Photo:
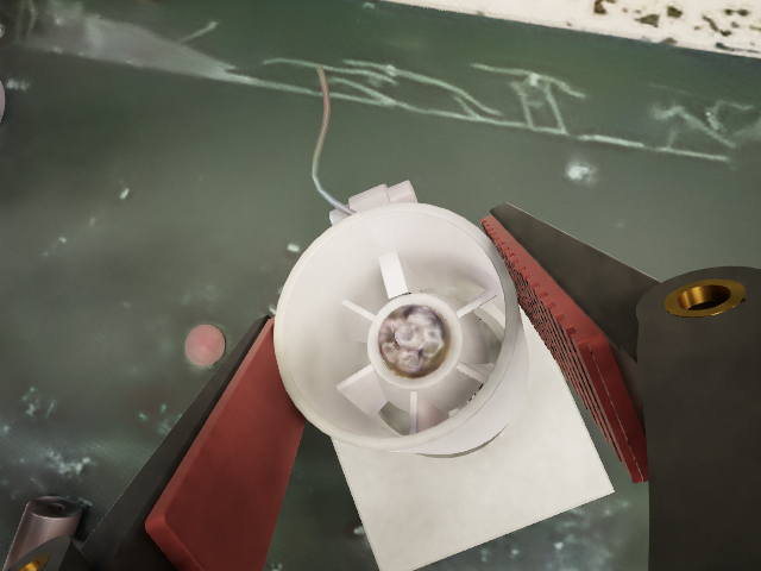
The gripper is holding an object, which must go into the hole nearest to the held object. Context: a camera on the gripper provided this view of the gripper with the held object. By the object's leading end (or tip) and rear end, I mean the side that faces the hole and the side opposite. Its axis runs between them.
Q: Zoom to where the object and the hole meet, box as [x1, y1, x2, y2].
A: [270, 260, 570, 560]
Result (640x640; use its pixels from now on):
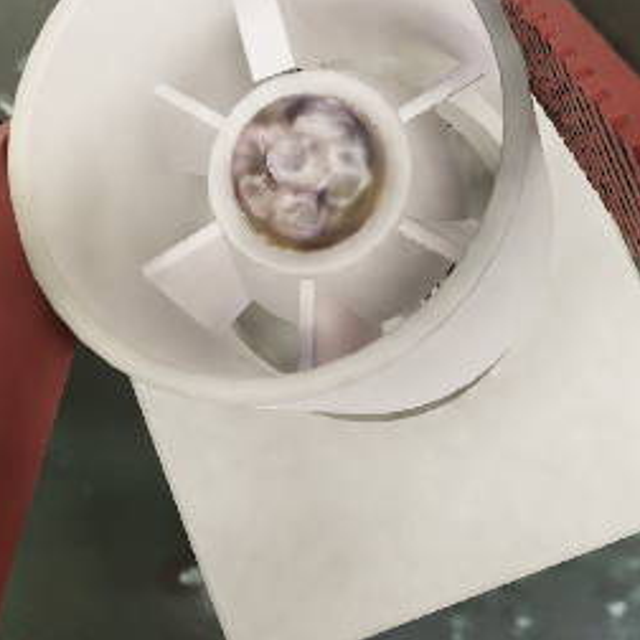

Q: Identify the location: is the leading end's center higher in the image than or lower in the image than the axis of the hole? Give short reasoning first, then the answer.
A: Leading end at (360, 217), hole at (364, 246)
Gap along the axis ≈ 21.0 mm
Pushed straight in, it lands at (356, 214)
Its miss has a component of 32.4 px toward the top of the picture
Scale that way ≈ 6.0 px/mm
Offset = 32.4 / 6.0 = 5.4 mm
So: Higher

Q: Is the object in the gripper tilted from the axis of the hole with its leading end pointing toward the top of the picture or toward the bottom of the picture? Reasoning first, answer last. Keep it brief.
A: Leading end at (360, 217)
50 mm back along its center line: (262, 131)
If it were straight, that would be at (378, 231)
The difference has a component of 100.3 px toward the top of the picture
At about 9.5 px/mm, that's 100.3 / 9.5 = 10.6 mm
Its rear end leans asin(10.6 / 50) = 12° that way, so its leading end points toward the bottom of the picture
So: Down

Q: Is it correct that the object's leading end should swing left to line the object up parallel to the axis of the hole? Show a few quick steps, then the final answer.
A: Leading end at (360, 217)
50 mm back along its center line: (262, 131)
If it were straight, that would be at (378, 231)
The difference has a component of 114.4 px left
At about 9.46 px/mm, that's 114.4 / 9.46 = 12.1 mm
Its rear end leans asin(12.1 / 50) = 14° that way, so its leading end points right
So: Yes
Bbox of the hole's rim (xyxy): [195, 77, 537, 421]
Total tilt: 19°
